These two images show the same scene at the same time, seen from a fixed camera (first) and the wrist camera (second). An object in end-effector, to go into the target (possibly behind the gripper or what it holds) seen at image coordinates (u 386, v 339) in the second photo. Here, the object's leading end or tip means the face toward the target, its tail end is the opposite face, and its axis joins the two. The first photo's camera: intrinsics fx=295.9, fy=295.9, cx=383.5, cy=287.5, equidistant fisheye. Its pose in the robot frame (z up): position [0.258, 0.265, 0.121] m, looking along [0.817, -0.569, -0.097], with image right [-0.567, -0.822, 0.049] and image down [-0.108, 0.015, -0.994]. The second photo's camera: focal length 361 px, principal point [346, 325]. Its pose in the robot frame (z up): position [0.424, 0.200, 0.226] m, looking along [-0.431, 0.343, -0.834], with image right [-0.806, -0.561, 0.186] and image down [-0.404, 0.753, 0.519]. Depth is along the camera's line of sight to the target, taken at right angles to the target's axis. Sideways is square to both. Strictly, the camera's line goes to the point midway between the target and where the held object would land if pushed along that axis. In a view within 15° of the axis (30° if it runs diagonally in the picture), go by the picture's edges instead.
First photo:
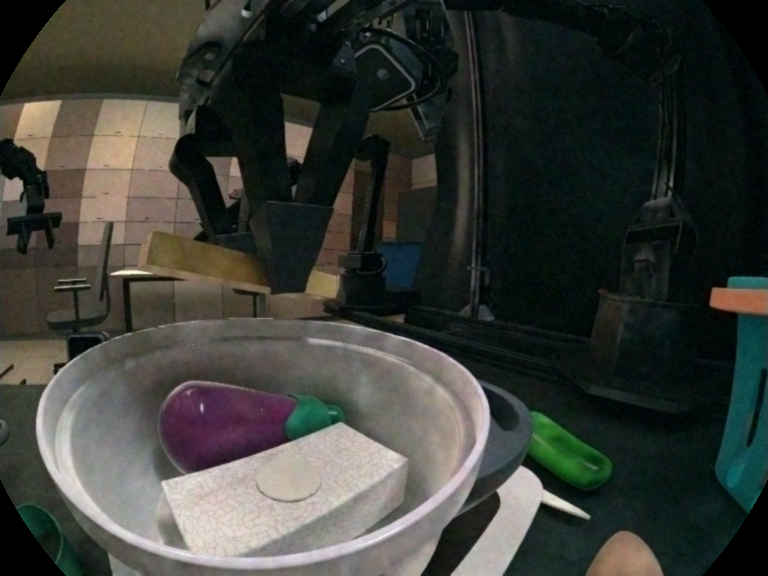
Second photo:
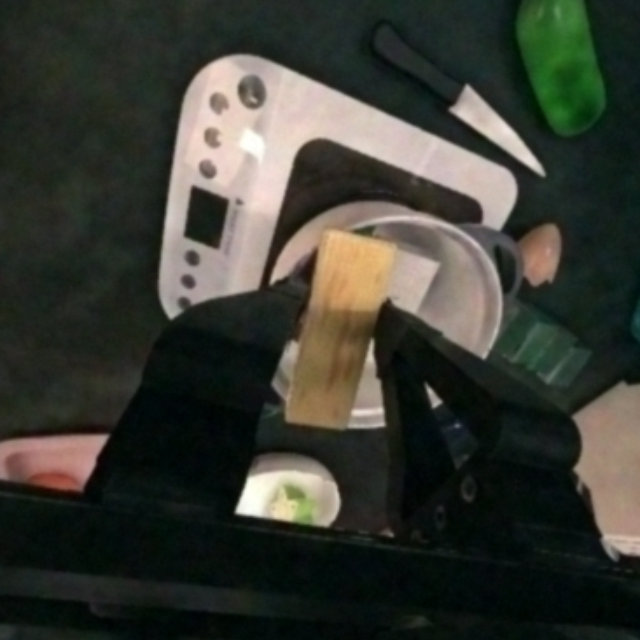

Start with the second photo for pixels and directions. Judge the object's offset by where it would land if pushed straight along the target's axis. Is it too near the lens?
Yes

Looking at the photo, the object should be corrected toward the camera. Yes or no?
No

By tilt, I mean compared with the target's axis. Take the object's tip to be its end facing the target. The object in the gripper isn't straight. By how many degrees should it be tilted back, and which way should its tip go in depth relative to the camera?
13°, tip toward the camera

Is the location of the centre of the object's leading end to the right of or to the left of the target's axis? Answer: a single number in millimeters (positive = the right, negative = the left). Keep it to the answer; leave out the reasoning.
-19

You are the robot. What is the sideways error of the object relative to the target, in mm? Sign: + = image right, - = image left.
-19 mm
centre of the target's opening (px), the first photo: [257, 369]
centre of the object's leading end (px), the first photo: [241, 286]
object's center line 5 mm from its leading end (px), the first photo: [243, 272]
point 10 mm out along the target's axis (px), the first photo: [255, 333]
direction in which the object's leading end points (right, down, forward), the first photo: [-0.07, 0.99, -0.13]
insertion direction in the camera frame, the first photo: [-0.05, 0.99, 0.10]
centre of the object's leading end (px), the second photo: [334, 330]
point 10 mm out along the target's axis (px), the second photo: [393, 351]
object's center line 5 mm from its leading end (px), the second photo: [335, 334]
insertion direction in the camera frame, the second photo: [-0.19, -0.52, 0.83]
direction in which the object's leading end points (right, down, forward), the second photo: [-0.12, -0.32, 0.94]
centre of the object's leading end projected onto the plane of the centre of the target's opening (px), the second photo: [327, 307]
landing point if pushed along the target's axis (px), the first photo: [242, 336]

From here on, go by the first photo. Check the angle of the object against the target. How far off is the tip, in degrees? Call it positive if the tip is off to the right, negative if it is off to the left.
-7°

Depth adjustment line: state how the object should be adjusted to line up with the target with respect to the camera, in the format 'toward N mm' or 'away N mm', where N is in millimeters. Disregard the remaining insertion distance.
toward 34 mm

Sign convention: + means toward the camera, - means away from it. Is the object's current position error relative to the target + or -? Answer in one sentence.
The error is -.
